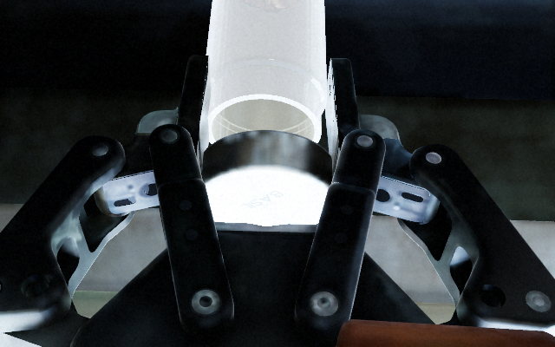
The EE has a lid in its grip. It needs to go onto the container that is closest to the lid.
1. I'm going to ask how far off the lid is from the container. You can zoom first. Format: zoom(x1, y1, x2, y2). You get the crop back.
zoom(150, 70, 390, 310)
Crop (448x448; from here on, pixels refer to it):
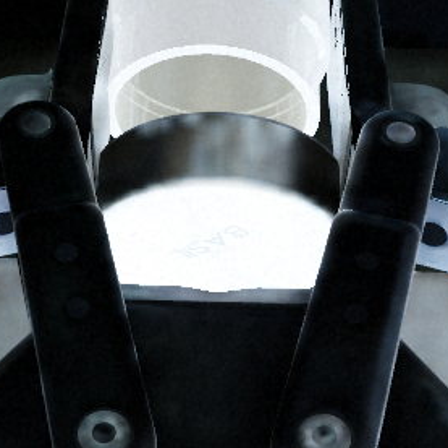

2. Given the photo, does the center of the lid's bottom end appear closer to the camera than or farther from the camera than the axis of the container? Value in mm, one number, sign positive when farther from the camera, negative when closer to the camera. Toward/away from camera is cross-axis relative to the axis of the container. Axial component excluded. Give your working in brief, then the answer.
Leading end at [218, 183], container at [210, 116]
Gap along the axis ≈ 10.9 mm
Pushed straight on, it lands at [220, 132]
Its miss has a component of 15.5 px farther from the camera
Scale that way ≈ 3.38 px/mm
Offset = 15.5 / 3.38 = 4.6 mm
So: +4.6

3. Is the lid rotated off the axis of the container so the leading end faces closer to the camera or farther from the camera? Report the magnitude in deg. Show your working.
If it were straight, the lid would be seen about 56° from end-on
It's seen about 59° from end-on
Its rear end leans 59 - 56 = 3° farther from the camera, so its leading end points closer to the camera
So: 3° closer

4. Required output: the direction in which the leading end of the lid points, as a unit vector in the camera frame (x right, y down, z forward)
[0.02, -0.86, 0.52]

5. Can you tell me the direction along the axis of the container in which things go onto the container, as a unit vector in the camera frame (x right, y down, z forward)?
[0.03, -0.83, 0.55]

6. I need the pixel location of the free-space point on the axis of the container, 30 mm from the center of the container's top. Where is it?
[203, 264]

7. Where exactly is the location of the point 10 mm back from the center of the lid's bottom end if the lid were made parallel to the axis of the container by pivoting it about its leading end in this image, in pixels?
[216, 232]
